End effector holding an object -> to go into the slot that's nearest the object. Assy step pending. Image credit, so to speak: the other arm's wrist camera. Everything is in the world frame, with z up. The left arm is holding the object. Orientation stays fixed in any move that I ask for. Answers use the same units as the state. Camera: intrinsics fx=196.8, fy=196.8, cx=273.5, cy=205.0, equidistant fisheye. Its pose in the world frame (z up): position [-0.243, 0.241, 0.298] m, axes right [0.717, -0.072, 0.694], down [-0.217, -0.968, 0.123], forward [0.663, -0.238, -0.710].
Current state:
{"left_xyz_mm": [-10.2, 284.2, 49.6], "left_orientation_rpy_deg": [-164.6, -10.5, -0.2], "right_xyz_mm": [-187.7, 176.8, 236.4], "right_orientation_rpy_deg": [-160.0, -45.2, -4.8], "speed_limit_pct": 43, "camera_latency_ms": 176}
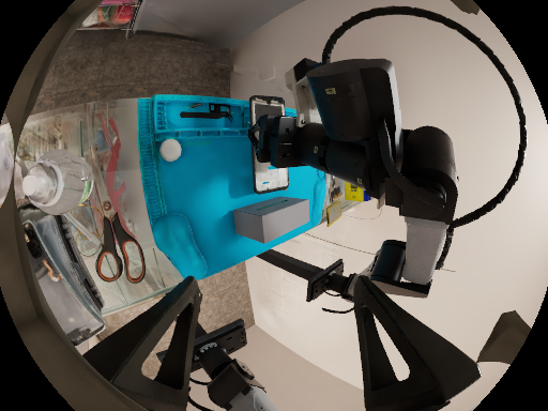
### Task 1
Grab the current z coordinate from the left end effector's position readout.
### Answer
49.6 mm
